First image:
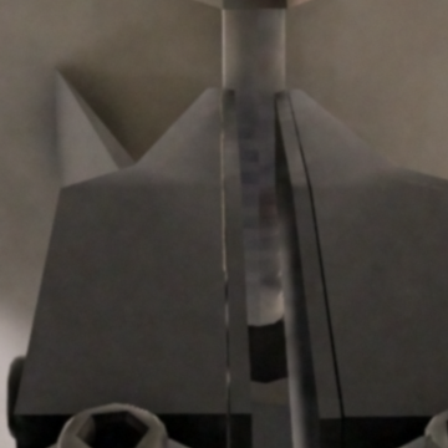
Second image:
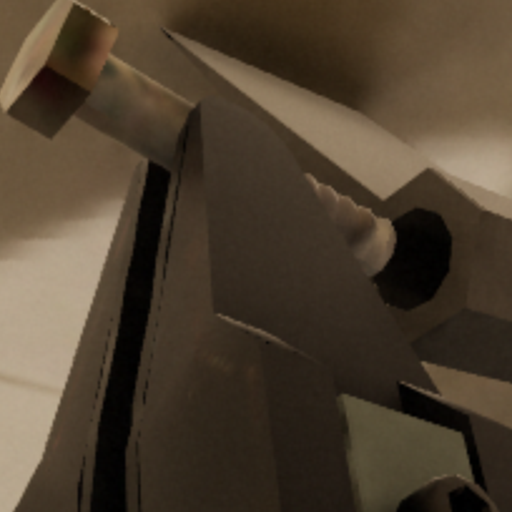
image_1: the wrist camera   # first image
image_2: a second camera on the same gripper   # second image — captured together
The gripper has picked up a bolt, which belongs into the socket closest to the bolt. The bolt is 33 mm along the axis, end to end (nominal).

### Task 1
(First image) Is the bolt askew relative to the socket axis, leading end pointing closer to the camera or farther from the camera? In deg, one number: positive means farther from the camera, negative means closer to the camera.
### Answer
-15.3
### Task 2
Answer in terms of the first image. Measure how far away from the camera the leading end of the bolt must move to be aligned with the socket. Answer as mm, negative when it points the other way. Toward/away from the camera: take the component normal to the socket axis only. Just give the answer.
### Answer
0.2
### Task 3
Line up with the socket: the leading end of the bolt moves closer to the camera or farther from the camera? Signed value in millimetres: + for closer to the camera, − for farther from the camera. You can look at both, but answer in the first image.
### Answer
-0.2
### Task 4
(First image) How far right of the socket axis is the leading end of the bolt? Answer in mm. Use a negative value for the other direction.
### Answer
-0.3
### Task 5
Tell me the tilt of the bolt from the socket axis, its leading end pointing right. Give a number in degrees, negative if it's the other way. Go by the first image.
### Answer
1.2
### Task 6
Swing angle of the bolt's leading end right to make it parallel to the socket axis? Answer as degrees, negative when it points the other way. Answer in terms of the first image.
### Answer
-1.2
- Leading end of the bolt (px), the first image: (255, 314)
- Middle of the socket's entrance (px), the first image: (258, 348)
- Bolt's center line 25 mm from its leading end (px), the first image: (253, 47)
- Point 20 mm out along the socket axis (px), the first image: (261, 164)
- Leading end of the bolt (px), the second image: (377, 251)
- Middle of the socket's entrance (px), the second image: (412, 258)
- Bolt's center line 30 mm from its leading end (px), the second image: (73, 74)
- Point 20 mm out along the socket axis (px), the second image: (230, 196)
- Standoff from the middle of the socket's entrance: 4.0 mm
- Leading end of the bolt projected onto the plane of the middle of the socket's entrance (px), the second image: (410, 262)
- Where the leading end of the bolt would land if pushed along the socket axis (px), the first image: (255, 349)
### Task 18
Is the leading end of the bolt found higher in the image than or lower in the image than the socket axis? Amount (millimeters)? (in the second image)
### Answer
Lower, 0.4 mm
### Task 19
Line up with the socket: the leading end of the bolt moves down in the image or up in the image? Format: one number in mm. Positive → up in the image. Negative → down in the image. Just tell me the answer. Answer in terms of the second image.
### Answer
0.4
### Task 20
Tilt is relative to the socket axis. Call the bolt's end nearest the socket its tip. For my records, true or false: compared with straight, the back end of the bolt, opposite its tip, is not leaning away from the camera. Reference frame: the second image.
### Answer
False
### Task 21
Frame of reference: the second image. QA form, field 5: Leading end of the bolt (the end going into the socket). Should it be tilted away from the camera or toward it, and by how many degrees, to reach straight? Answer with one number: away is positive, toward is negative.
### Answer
12.0°
